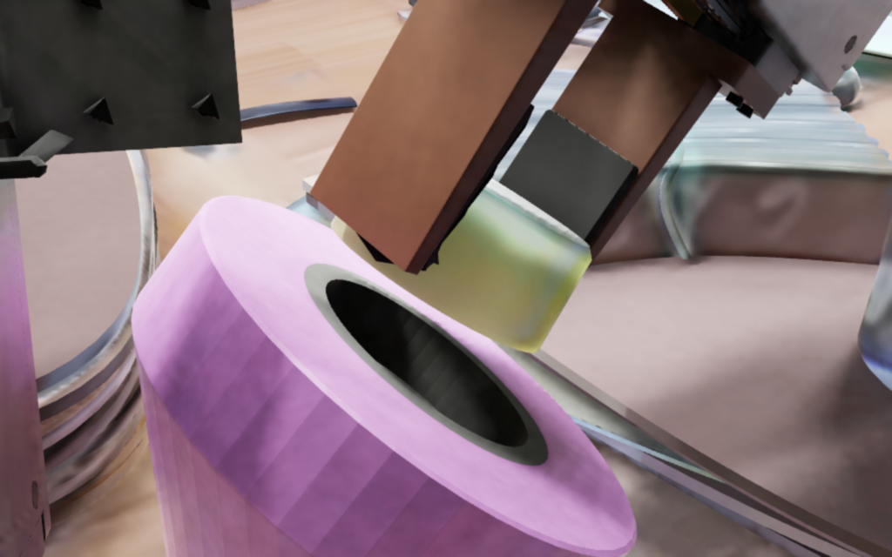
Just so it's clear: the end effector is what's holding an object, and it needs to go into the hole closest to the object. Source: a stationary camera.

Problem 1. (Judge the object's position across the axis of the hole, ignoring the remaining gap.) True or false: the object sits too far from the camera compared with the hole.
True
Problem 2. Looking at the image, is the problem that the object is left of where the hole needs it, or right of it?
It's left of it.
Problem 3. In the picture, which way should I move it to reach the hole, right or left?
right
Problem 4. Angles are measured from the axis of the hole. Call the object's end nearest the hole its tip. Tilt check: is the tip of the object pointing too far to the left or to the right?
right
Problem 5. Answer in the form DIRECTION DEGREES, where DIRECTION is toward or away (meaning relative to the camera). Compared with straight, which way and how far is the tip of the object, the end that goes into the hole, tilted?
toward 3
